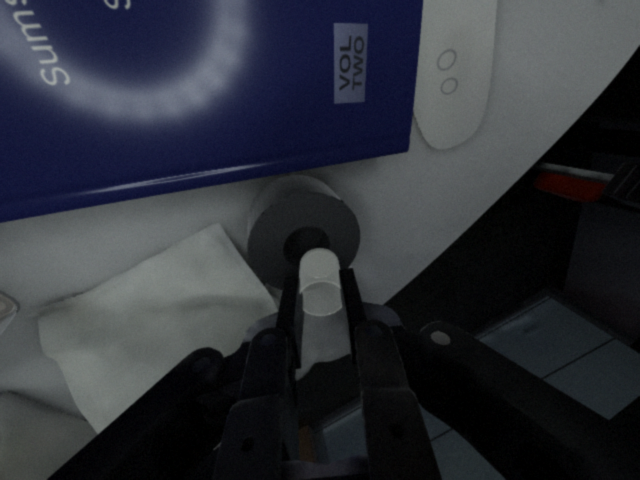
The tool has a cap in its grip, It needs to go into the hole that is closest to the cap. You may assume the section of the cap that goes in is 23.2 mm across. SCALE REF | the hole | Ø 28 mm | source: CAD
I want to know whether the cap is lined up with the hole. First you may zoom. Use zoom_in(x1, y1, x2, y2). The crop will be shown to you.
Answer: zoom_in(260, 200, 380, 320)
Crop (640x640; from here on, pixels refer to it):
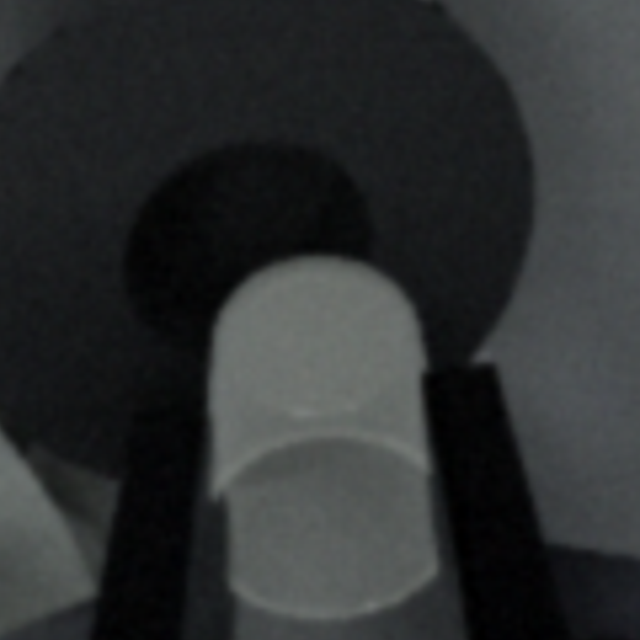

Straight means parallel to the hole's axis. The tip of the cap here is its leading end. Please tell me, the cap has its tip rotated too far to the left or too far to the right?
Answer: Too far to the right.

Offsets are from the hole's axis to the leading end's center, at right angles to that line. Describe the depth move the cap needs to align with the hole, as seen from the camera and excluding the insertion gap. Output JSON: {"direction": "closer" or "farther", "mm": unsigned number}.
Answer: {"direction": "closer", "mm": 9.8}

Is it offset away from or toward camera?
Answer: Away
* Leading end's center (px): [316, 338]
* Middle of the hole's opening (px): [252, 256]
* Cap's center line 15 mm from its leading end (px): [322, 428]
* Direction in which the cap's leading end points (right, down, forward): [-0.04, -0.51, 0.86]
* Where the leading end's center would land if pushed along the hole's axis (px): [304, 312]
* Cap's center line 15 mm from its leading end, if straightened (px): [354, 422]
